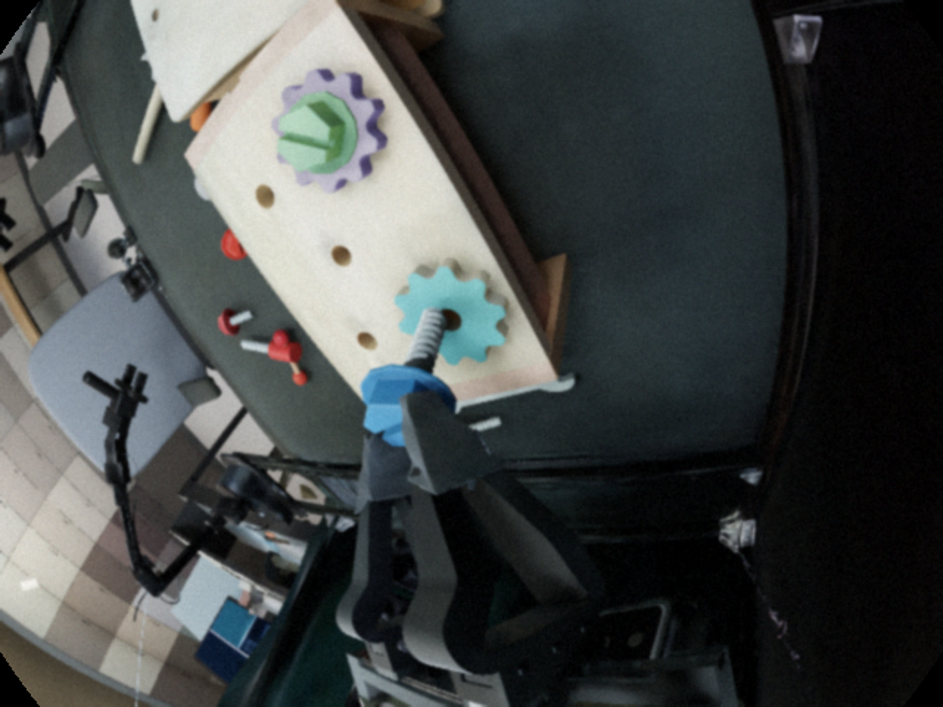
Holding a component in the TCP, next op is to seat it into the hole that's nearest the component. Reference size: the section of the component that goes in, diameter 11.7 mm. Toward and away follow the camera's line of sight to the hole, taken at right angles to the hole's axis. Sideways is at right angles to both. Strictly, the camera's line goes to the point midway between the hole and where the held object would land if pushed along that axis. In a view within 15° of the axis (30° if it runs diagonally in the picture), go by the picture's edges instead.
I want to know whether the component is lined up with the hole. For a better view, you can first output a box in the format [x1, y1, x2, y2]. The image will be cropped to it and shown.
[380, 260, 530, 410]
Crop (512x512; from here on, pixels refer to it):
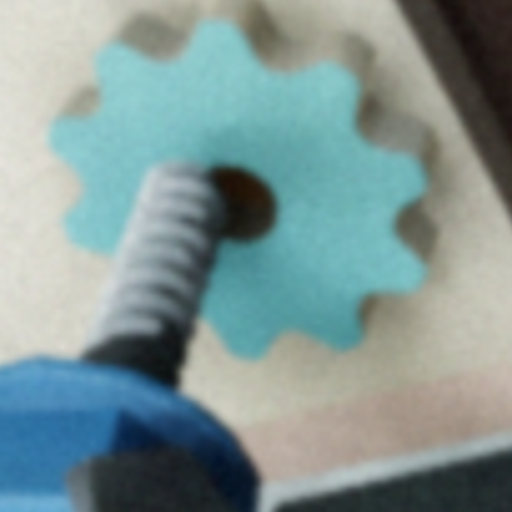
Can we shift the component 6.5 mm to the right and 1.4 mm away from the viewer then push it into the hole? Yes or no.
No. Swing the component's back end 8° to the left, pivoting on its leading end. Then make that move, and push it straight in.
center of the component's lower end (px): (183, 191)
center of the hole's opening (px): (233, 205)
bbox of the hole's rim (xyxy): [190, 166, 278, 242]
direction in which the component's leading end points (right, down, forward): [0.14, -0.70, 0.70]
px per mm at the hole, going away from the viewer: 6.0
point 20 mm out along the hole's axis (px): (183, 300)
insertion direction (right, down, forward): [0.26, -0.63, 0.74]
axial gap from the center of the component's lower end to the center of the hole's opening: 4.3 mm
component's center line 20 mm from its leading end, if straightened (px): (127, 287)
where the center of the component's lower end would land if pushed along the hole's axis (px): (194, 172)
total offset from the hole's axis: 6.7 mm
